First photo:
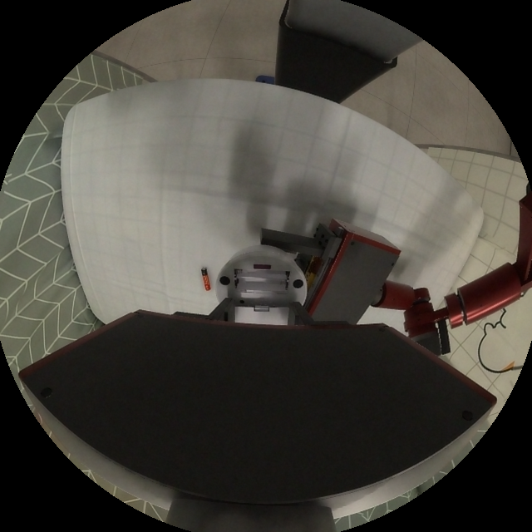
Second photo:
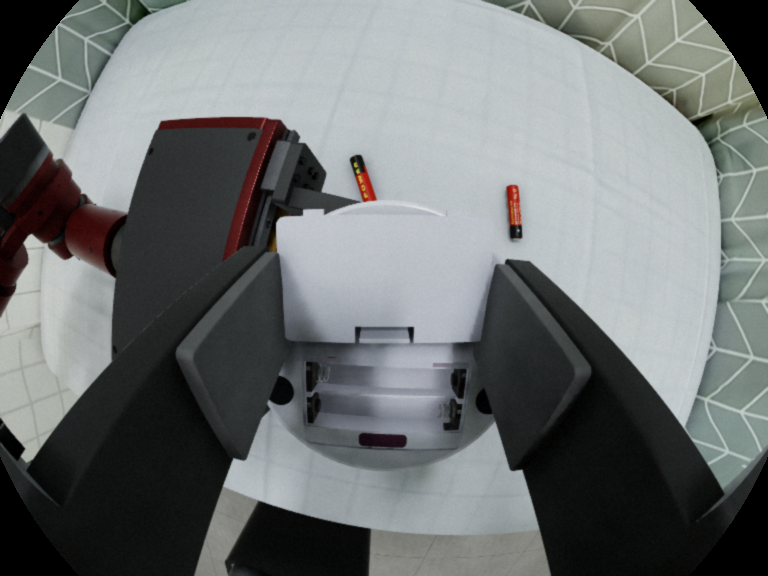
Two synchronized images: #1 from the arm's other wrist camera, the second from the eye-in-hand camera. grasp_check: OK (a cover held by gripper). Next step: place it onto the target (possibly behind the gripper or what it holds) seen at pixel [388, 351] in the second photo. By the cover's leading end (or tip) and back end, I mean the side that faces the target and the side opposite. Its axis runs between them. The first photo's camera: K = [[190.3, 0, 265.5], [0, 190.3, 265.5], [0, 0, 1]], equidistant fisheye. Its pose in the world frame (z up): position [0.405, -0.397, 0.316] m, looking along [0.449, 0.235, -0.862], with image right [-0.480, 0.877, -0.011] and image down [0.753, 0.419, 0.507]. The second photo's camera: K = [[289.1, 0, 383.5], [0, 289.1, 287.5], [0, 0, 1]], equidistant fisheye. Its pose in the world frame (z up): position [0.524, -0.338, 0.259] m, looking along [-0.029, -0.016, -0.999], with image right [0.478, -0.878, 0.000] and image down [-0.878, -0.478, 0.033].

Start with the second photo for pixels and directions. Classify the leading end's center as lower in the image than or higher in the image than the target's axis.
Higher
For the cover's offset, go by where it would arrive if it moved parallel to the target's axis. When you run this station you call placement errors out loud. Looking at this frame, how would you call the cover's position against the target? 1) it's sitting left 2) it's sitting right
1
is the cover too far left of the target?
yes
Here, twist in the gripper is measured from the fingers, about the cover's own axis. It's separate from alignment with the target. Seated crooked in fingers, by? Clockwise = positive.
-3°
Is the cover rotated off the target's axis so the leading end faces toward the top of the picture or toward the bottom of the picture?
Up
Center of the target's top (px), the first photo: x=260, y=295
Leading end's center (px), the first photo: x=261, y=306
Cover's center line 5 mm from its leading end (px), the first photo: x=261, y=309
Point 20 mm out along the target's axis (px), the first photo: x=260, y=310
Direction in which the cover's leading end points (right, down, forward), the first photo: [0.02, -0.31, 0.95]
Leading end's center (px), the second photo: x=384, y=321
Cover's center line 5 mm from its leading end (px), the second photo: x=384, y=328
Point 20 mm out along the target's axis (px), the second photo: x=389, y=374
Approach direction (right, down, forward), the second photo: [0.00, -0.03, 1.00]
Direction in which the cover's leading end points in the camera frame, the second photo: [-0.01, -0.25, 0.97]
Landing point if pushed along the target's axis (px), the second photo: x=384, y=318
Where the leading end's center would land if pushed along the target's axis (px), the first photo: x=262, y=303
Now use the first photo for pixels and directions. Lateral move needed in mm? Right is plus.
-2 mm
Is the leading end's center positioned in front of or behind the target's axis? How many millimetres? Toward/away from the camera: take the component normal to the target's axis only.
9 mm behind
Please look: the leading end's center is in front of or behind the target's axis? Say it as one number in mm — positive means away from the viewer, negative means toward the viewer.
9
